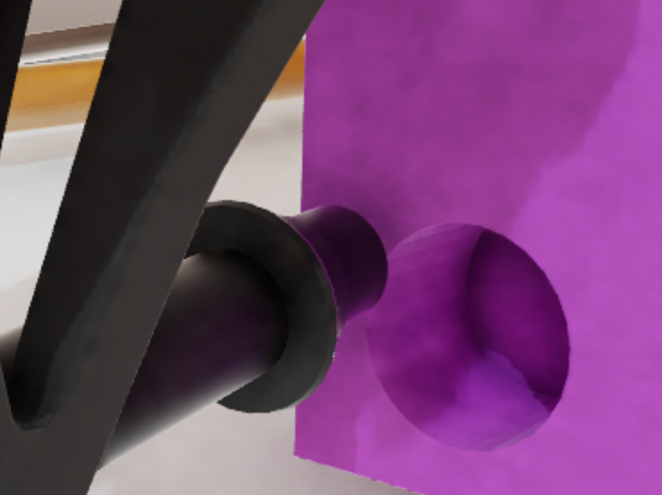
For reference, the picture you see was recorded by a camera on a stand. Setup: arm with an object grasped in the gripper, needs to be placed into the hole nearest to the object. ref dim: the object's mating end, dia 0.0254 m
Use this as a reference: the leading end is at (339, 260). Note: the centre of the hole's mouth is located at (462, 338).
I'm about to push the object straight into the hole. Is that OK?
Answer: Not yet. Swing the object's tail end 6.0 degrees toward the top of the picture and 3.4 degrees to the far side, pivoting on its leading end. Move the object 15 mm toward the bottom of the picture and 6 mm to the near side. Then push it straight in.
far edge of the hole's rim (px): (373, 366)
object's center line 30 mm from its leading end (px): (203, 327)
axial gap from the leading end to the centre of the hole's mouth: 12 mm
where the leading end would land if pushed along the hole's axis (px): (388, 246)
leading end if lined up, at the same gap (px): (416, 358)
